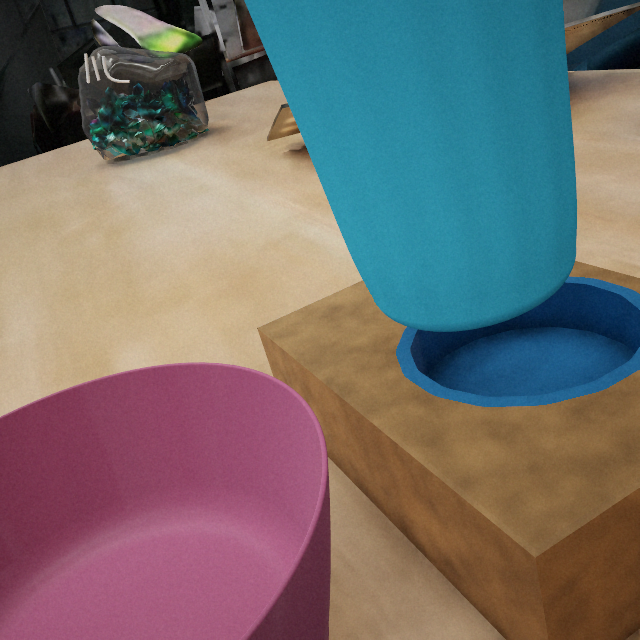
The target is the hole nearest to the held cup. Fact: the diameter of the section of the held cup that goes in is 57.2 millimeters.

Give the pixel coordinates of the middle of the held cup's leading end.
(473, 282)
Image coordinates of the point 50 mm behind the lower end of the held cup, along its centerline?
(429, 102)
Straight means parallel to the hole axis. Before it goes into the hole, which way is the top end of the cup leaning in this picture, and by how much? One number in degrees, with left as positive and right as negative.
3°
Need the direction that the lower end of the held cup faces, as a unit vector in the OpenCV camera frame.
[0.32, 0.83, 0.47]
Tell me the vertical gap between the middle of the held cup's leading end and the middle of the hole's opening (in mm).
12.4 mm
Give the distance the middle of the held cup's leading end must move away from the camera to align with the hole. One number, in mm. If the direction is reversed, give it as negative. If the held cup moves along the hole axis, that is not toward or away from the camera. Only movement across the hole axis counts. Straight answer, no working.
-9.1
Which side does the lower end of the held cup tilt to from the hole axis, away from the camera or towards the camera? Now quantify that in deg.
Away, 4 degrees
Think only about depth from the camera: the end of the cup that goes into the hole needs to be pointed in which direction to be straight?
Toward the camera
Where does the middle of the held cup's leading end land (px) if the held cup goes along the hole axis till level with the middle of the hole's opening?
(479, 321)
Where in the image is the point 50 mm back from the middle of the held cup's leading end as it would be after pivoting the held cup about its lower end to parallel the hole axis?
(440, 96)
